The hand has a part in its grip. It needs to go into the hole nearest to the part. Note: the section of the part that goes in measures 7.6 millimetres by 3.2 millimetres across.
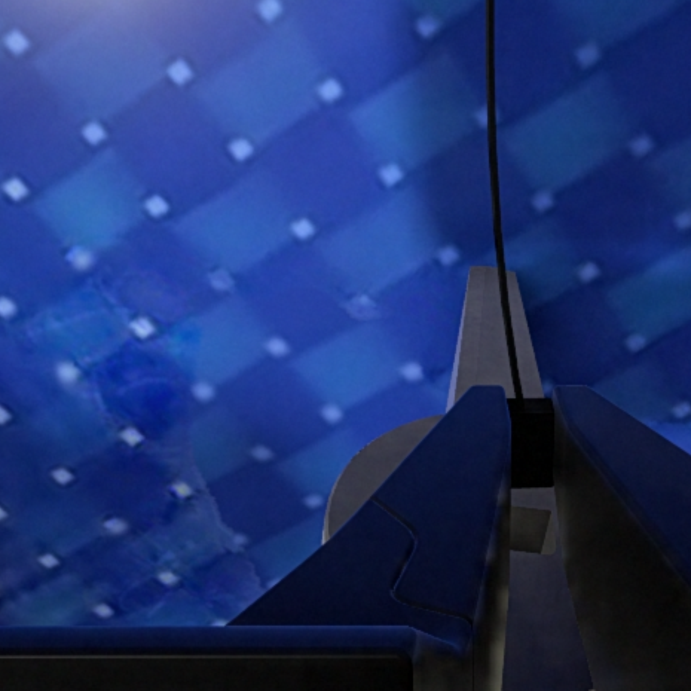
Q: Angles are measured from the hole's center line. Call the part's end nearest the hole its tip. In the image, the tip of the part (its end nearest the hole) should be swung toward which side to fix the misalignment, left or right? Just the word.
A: left
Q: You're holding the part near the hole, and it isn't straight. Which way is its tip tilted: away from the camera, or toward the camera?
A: toward
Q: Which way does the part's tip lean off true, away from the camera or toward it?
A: Toward
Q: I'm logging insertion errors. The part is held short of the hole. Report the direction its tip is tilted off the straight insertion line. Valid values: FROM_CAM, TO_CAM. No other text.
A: TO_CAM
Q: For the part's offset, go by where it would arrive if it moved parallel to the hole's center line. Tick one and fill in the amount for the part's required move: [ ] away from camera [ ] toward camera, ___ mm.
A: Away from camera, 8.7 mm
